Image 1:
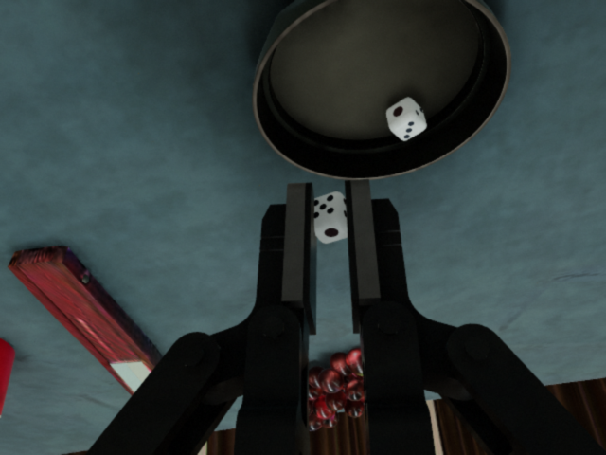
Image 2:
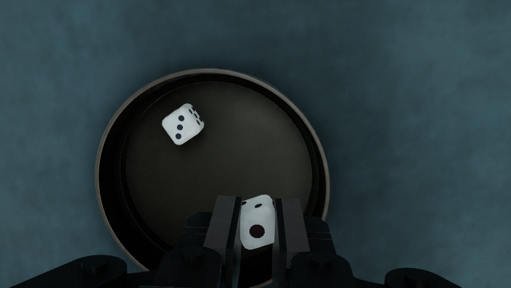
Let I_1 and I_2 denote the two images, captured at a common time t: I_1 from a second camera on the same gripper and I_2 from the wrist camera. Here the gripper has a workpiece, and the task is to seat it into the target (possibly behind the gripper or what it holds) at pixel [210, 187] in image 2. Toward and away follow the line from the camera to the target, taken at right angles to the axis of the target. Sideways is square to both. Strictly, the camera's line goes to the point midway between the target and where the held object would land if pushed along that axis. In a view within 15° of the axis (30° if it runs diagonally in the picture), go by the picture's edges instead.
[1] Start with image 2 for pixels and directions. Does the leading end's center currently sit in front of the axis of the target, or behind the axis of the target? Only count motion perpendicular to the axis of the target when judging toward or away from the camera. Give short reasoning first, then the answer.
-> Image 2: leading end at (257,212), target at (210,187)
Image 1: leading end at (330,203), target at (379,101)
Let g be the gap along the axis, d the offset away from image 2's camera, and s the offset to the right in image 2
s ≈ 16.7 mm
In image 2 it looks -0.1 mm out along the axis: 0.36 g + 0.93 d - 0.11 s = -0.1
In image 1 it looks 25.6 mm out along the axis: 0.71 g - 0.62 d - 0.35 s = 25.6
Solving: g = 34.3 mm, d = -11.4 mm
Answer: In front
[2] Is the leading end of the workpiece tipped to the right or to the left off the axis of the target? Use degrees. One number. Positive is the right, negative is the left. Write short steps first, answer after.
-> Leading end at (257,212)
10 mm back along its center line: (257,229)
If it were straight, that would be at (254,226)
The difference has a component of 3.7 px to the right
At about 3.74 px/mm, that's 3.7 / 3.74 = 1.0 mm
Its back end leans asin(1.0 / 10) = 6° that way, so its leading end points to the left
Answer: -6
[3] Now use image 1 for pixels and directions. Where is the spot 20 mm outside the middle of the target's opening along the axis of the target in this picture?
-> (389,147)
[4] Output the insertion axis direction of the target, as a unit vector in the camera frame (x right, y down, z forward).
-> [-0.07, -0.84, 0.55]
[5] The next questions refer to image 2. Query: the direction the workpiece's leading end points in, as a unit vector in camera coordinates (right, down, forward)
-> [0.02, -0.34, 0.94]
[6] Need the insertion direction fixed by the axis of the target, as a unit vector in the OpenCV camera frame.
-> [0.09, -0.25, 0.96]
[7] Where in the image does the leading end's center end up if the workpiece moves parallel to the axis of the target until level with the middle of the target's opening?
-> (266,176)
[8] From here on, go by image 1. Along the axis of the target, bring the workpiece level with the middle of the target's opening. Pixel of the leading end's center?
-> (321,120)
